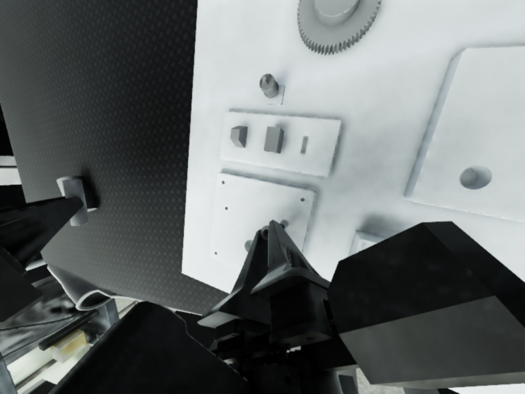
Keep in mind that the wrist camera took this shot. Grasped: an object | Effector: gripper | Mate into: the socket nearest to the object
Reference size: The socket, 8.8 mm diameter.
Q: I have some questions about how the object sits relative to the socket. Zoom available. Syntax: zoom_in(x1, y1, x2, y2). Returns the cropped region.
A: zoom_in(230, 170, 330, 270)
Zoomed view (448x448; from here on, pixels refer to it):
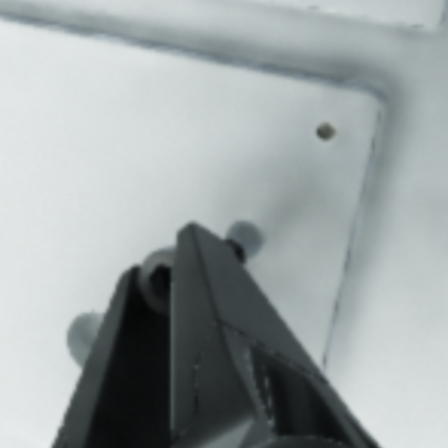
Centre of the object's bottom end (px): (229, 256)
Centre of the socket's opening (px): (244, 239)
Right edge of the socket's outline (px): (263, 241)
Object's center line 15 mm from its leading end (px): (197, 269)
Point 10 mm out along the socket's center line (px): (234, 253)
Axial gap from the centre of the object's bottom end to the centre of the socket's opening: 7.1 mm

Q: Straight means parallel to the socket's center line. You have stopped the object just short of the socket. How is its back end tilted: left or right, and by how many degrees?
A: Left, 14°

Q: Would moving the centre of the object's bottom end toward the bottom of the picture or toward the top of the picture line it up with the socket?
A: Up

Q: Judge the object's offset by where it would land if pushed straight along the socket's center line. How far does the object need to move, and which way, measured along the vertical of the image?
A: 2.0 mm toward the top

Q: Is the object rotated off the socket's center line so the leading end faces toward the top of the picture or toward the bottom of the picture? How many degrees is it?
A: 6° down

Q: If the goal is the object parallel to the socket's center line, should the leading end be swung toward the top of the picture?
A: Yes
